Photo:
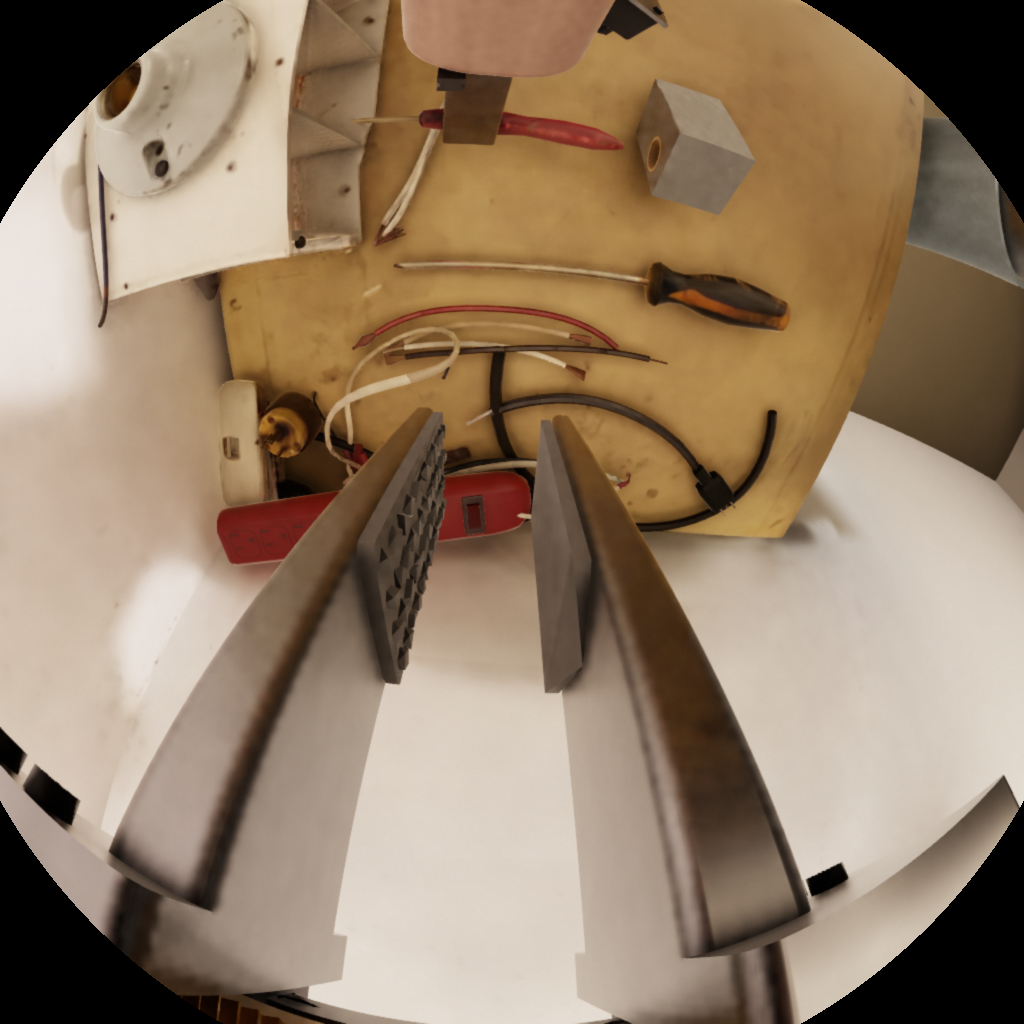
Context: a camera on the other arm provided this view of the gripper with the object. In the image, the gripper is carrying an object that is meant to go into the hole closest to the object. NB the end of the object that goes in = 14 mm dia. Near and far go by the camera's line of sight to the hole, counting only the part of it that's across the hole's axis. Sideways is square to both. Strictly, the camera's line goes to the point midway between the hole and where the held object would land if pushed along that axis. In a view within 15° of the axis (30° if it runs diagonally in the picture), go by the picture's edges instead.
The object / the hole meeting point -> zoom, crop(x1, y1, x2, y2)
crop(520, 40, 720, 240)
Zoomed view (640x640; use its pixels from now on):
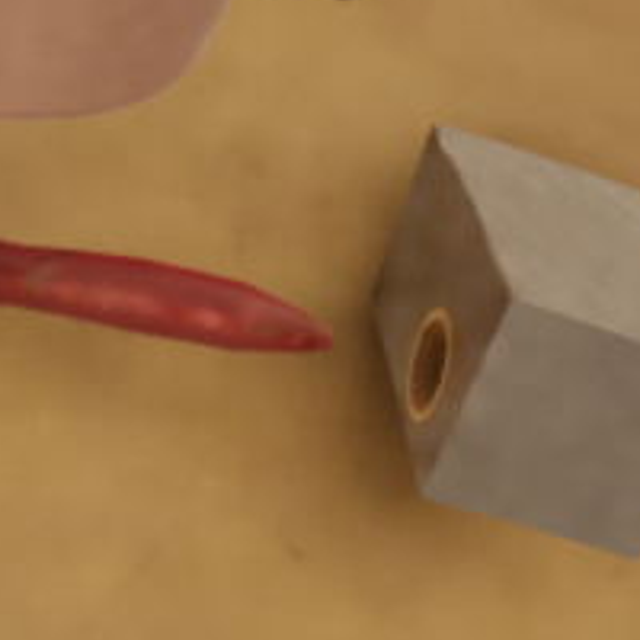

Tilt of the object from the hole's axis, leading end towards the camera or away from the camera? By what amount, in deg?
away, 10°

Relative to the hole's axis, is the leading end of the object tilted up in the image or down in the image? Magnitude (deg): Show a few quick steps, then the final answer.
Leading end at (327, 340)
50 mm back along its center line: (45, 280)
If it were straight, that would be at (37, 294)
The difference has a component of 15.1 px up in the image
At about 5.23 px/mm, that's 15.1 / 5.23 = 2.9 mm
Its rear end leans asin(2.9 / 50) = 3° that way, so its leading end points down in the image
Answer: down, 3°

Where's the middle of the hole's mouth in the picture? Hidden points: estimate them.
(428, 365)

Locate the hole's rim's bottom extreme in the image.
(417, 412)

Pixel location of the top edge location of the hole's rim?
(438, 317)

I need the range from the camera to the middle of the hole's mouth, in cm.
26.2 cm

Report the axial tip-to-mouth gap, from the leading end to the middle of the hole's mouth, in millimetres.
18.3 mm

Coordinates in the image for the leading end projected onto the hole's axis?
(327, 341)

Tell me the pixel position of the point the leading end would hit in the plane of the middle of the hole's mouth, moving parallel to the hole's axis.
(427, 364)
